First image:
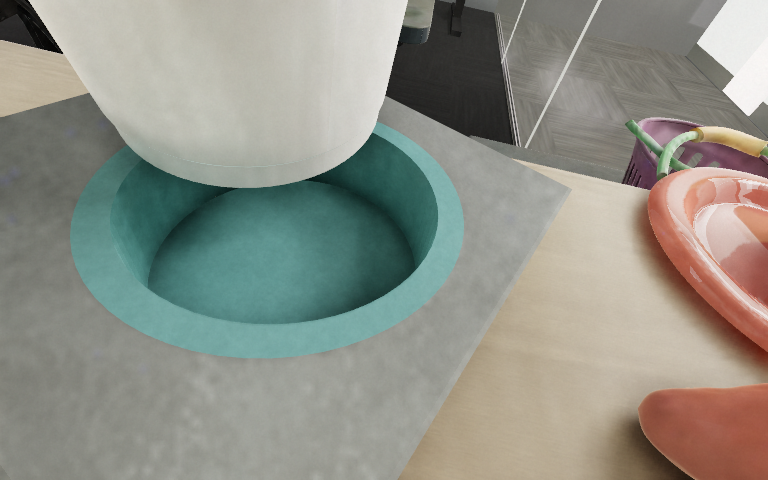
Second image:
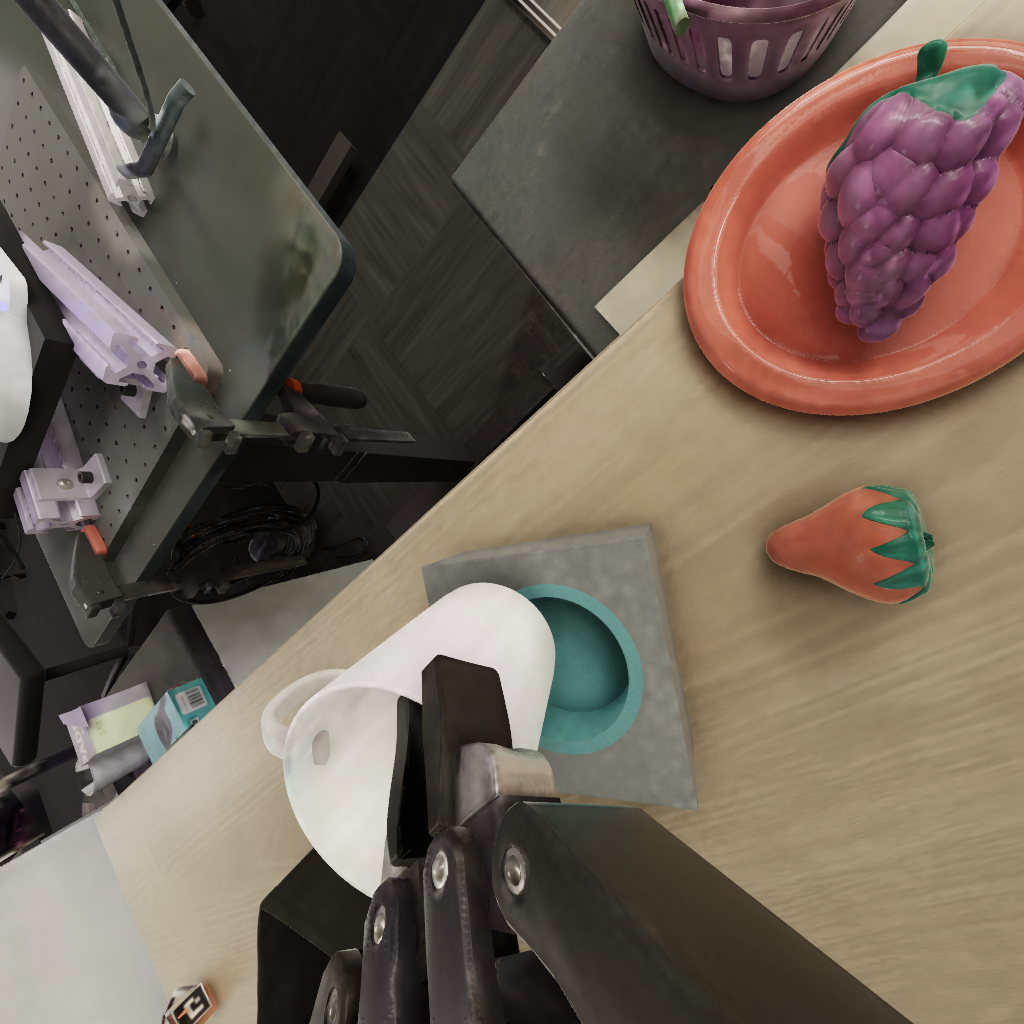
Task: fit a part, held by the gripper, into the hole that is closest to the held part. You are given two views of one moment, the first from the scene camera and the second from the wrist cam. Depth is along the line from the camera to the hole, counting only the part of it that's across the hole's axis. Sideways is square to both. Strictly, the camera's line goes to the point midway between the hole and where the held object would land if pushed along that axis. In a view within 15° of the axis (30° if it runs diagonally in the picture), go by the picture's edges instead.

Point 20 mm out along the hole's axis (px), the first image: x=287, y=111
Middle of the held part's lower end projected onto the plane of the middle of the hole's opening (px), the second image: x=496, y=640
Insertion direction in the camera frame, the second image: [0.39, -0.08, 0.92]
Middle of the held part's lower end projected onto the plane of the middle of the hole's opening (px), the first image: x=257, y=118
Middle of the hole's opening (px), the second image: x=554, y=669
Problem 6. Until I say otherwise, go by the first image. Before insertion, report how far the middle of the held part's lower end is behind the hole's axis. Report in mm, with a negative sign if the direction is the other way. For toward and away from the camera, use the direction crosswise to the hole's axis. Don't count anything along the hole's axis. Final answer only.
30.6
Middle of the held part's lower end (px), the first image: x=255, y=94
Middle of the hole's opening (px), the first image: x=290, y=191
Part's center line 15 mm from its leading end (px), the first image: x=247, y=38
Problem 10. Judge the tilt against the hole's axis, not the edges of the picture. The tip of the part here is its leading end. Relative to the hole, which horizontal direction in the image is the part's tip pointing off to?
Right
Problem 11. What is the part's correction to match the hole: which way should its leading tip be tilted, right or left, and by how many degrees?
Left, 2 degrees
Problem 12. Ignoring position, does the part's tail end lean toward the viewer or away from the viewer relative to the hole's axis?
Toward
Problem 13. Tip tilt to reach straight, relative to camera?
9° toward the camera.
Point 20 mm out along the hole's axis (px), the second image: x=540, y=691
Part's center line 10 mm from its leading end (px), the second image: x=483, y=657
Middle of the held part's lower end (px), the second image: x=490, y=645
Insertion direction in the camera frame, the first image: [-0.16, 0.67, 0.73]
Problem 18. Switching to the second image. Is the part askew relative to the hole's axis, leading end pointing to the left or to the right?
Left
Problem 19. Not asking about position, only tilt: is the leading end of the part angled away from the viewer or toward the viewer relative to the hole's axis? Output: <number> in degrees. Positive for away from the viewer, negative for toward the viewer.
-1
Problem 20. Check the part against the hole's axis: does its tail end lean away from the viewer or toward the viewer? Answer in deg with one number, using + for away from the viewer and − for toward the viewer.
1
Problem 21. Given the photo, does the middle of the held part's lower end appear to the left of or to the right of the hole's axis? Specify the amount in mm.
29.4 mm left
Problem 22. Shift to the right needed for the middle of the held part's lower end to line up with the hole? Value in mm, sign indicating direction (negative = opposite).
29.4
